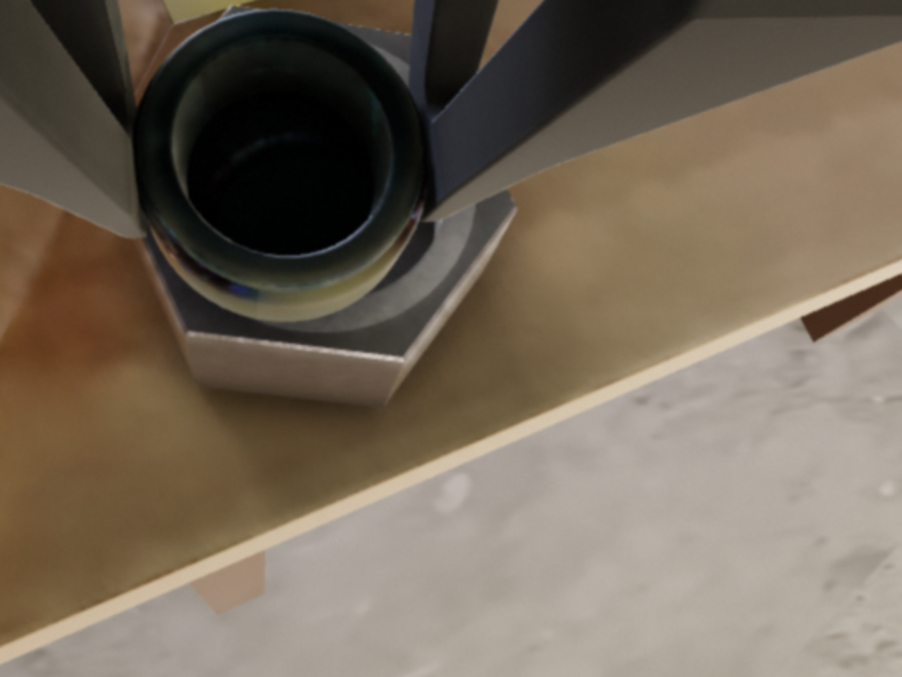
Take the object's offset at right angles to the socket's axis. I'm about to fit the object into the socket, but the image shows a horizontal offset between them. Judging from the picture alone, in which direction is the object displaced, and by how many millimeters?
Left, 4.5 mm.
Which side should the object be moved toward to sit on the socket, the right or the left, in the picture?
right
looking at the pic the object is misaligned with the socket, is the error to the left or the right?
to the left
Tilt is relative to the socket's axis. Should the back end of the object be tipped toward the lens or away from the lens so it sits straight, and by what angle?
Away from the lens, 11°
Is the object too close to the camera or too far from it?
Too close
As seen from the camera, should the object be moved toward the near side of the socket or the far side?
far
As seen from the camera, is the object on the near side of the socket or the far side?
near
